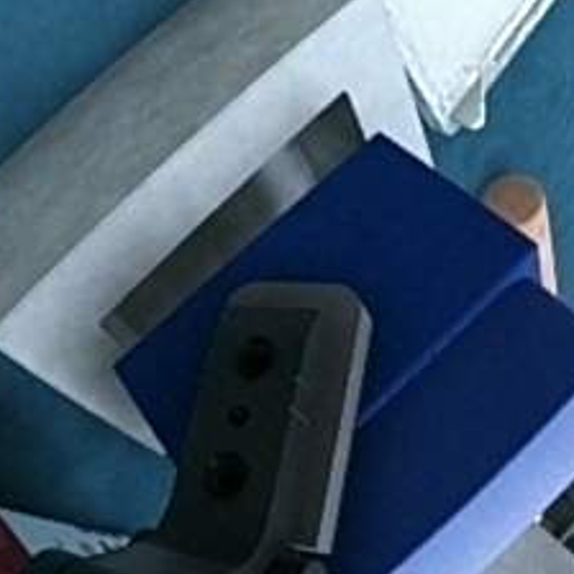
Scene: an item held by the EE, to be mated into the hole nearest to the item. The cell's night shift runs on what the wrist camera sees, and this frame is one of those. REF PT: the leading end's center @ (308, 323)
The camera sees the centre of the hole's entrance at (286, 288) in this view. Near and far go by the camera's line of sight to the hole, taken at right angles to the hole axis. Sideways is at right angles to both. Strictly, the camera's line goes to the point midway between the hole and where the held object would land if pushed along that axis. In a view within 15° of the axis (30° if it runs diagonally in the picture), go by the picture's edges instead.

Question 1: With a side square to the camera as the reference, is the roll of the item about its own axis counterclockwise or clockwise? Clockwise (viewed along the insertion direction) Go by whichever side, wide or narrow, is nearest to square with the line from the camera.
Clockwise
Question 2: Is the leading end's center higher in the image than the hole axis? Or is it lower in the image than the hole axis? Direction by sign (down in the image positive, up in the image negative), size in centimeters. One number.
0.29
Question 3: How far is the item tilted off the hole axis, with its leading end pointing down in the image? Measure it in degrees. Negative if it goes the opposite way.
-5.5
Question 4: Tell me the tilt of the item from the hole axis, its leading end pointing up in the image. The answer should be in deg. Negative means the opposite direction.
5.5
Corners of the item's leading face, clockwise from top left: (108, 366), (379, 127), (443, 291), (257, 462)
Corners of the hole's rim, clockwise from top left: (96, 324), (346, 87), (414, 263), (243, 441)
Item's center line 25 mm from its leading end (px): (384, 402)
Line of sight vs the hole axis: 53.6°
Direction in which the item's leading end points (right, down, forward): [-0.61, -0.53, 0.59]
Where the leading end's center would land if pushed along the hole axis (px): (278, 298)
